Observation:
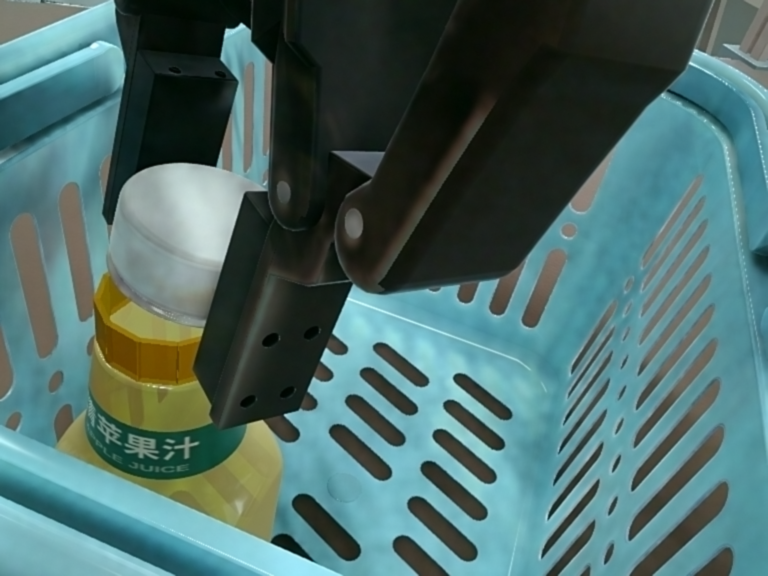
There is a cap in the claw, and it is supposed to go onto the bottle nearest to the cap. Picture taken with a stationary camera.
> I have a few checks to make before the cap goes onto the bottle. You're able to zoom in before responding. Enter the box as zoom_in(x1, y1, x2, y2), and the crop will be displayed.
zoom_in(50, 90, 360, 400)
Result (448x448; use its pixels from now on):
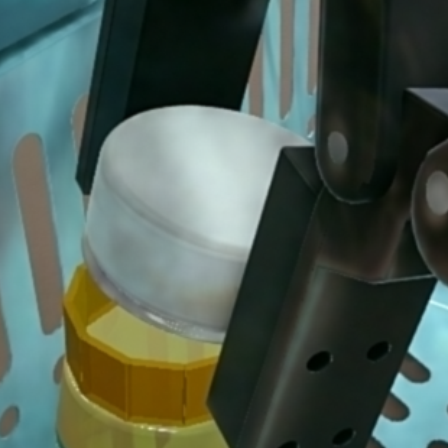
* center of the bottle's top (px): (175, 296)
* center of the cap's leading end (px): (212, 261)
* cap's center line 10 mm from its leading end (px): (226, 210)
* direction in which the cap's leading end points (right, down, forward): [-0.36, 0.75, 0.55]
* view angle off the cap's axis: 52.5°
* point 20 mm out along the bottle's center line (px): (178, 194)
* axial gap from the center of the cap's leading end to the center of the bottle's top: 6 mm
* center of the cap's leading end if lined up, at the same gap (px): (176, 265)
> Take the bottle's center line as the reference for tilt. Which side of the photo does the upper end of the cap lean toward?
The right.
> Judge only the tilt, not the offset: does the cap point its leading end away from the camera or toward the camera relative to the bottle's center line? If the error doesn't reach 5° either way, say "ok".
ok
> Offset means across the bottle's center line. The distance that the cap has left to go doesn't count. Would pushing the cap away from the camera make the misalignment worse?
Yes
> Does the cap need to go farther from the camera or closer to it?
Closer to the camera, by 2 mm.
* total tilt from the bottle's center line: 9.6°
